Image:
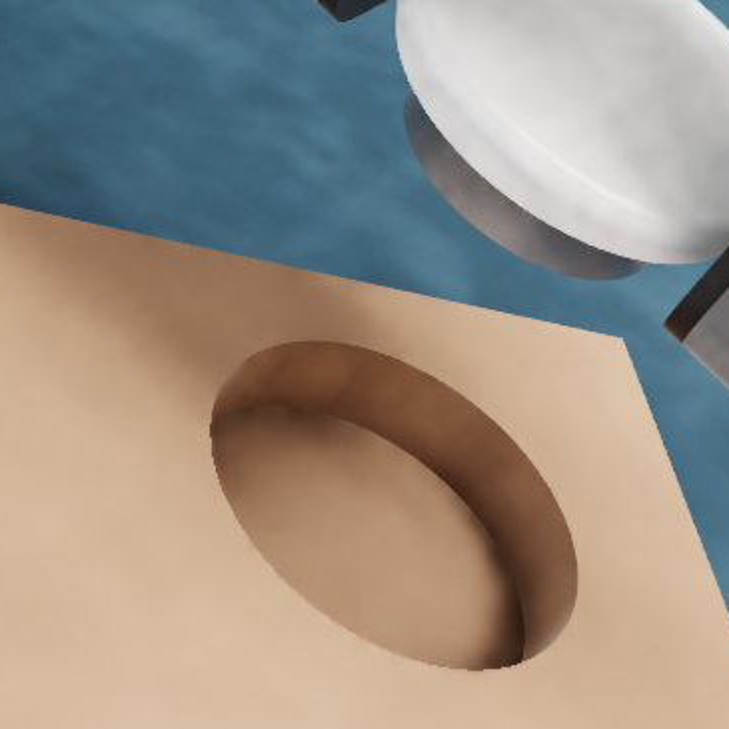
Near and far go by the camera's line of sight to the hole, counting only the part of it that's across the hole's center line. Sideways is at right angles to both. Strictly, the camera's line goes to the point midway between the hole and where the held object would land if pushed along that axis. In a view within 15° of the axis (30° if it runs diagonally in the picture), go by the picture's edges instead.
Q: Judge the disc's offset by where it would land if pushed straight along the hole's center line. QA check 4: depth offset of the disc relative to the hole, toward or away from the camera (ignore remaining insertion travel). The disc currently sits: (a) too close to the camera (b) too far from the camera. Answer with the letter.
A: b

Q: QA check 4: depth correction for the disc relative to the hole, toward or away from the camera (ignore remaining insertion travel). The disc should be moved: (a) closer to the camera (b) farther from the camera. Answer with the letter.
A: a

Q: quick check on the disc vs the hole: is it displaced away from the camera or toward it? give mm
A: away from the camera, 3 mm

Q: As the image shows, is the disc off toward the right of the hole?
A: No

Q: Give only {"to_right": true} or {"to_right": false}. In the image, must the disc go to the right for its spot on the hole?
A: {"to_right": true}

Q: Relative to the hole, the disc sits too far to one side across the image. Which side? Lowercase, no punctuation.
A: left
